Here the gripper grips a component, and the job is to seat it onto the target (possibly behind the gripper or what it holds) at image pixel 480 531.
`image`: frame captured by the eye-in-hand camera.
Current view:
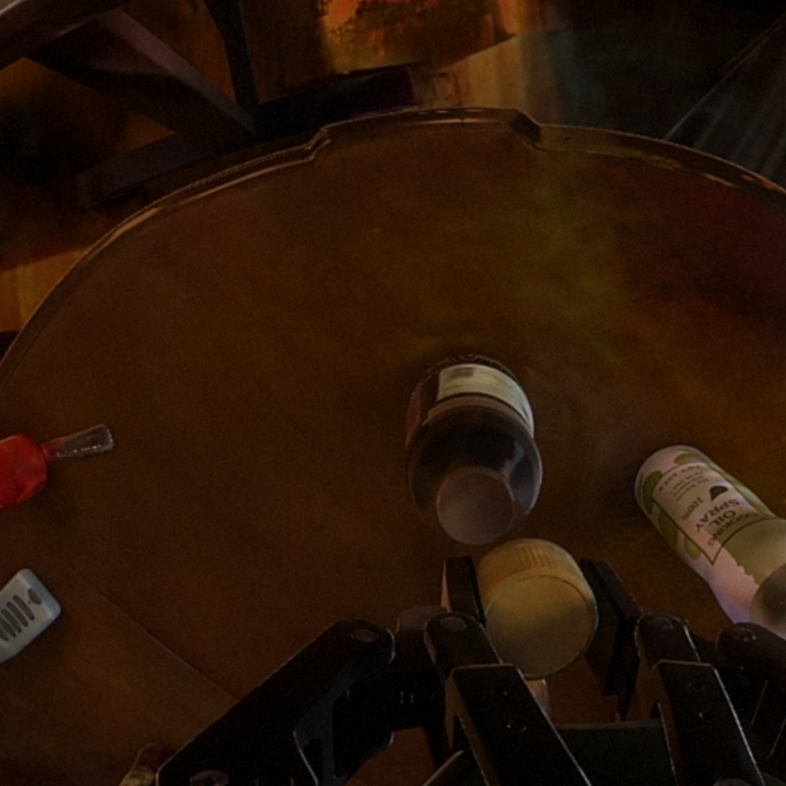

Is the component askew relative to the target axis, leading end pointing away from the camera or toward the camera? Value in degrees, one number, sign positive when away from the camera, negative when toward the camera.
2
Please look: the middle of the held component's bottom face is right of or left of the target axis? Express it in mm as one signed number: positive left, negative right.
-9.9
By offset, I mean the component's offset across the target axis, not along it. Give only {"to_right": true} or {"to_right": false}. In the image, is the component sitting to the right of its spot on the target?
{"to_right": true}
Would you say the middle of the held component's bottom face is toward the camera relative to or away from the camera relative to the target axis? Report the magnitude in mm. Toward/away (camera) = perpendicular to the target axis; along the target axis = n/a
11.6 mm away
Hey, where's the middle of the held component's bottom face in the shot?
(524, 595)
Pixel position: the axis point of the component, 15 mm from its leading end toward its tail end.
(533, 619)
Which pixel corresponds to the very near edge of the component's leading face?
(516, 539)
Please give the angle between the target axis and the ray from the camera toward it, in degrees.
22
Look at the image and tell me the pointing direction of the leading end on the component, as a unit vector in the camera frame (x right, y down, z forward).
[0.00, -0.27, 0.96]
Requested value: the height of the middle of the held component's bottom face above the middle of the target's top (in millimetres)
23.7
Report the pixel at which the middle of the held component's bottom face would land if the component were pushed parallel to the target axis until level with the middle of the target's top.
(517, 559)
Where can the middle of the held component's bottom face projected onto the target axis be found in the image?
(483, 563)
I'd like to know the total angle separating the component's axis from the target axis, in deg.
4
